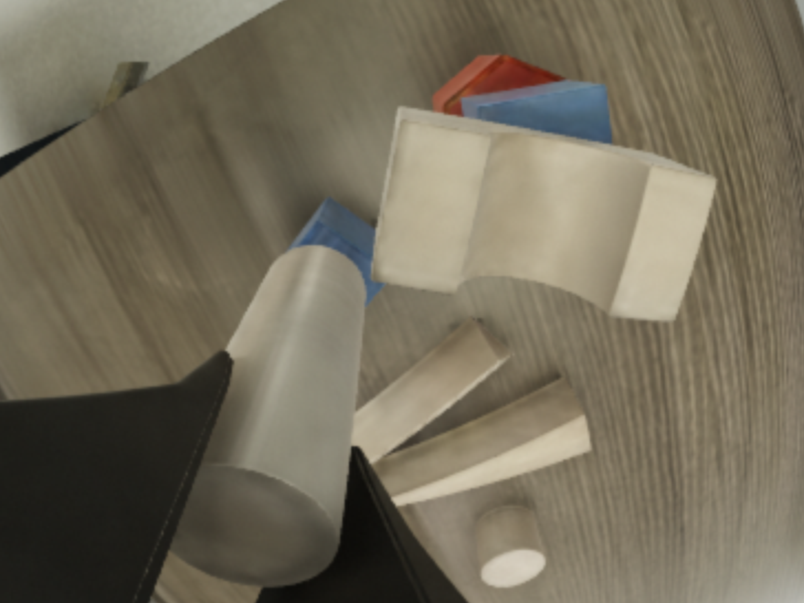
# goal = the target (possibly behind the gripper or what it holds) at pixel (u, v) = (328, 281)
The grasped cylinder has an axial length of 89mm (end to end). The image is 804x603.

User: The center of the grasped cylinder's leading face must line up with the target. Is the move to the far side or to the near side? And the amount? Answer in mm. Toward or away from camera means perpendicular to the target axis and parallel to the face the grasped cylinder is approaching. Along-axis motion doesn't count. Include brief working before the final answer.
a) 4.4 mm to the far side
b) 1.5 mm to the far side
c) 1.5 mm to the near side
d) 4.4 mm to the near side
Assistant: Leading end at (314, 292), target at (328, 281)
Gap along the axis ≈ 13.9 mm
Pushed straight on, it lands at (320, 274)
Its miss has a component of 4.5 px to the near side
Scale that way ≈ 2.95 px/mm
Offset = 4.5 / 2.95 = 1.5 mm
So: b

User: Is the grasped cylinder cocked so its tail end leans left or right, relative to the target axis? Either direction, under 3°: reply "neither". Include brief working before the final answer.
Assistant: Leading end at (314, 292)
50 mm back along its center line: (284, 392)
If it were straight, that would be at (281, 390)
The difference has a component of 3.6 px right
At about 4.94 px/mm, that's 3.6 / 4.94 = 0.7 mm
Its tail end leans asin(0.7 / 50) = 1° that way, so its leading end points left
So: neither

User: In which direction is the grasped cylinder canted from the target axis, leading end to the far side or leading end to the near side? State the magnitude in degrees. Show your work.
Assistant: Leading end at (314, 292)
50 mm back along its center line: (284, 392)
If it were straight, that would be at (281, 390)
The difference has a component of 1.1 px to the far side
At about 3.86 px/mm, that's 1.1 / 3.86 = 0.3 mm
Its tail end leans asin(0.3 / 50) = 0° that way
So: 0°
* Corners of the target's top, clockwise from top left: (317, 218), (395, 274), (339, 338), (264, 287)
